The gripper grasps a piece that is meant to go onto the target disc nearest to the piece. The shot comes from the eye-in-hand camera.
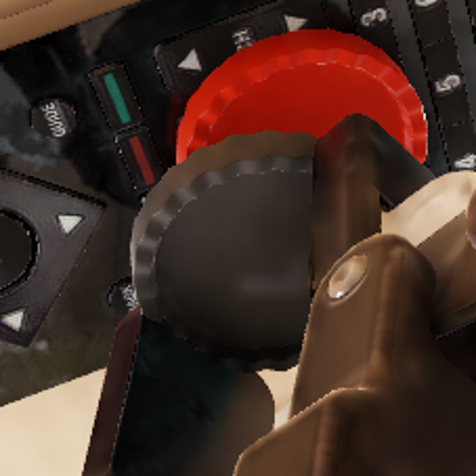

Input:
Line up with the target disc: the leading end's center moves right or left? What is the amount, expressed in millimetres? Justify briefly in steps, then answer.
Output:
Leading end at [264, 239], target disc at [308, 161]
Gap along the axis ≈ 11.4 mm
Pushed straight on, it lands at [244, 188]
Its miss has a component of 70.1 px left
Scale that way ≈ 7.68 px/mm
Offset = 70.1 / 7.68 = 9.1 mm
Final answer: 9.1 mm right

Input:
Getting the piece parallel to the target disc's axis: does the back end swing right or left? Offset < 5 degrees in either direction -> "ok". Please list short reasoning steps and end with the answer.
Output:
Leading end at [264, 239]
10 mm back along its center line: [273, 291]
If it were straight, that would be at [283, 288]
The difference has a component of 10.1 px left
At about 8.48 px/mm, that's 10.1 / 8.48 = 1.2 mm
Its back end leans asin(1.2 / 10) = 7° that way, so its leading end points right
Final answer: right

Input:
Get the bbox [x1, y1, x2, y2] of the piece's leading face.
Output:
[130, 127, 394, 341]

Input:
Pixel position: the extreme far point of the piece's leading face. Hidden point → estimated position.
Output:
[306, 332]

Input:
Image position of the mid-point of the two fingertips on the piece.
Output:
[291, 264]

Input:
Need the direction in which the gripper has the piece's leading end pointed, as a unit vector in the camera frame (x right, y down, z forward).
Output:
[-0.12, -0.53, 0.84]

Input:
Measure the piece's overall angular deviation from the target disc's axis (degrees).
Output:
7
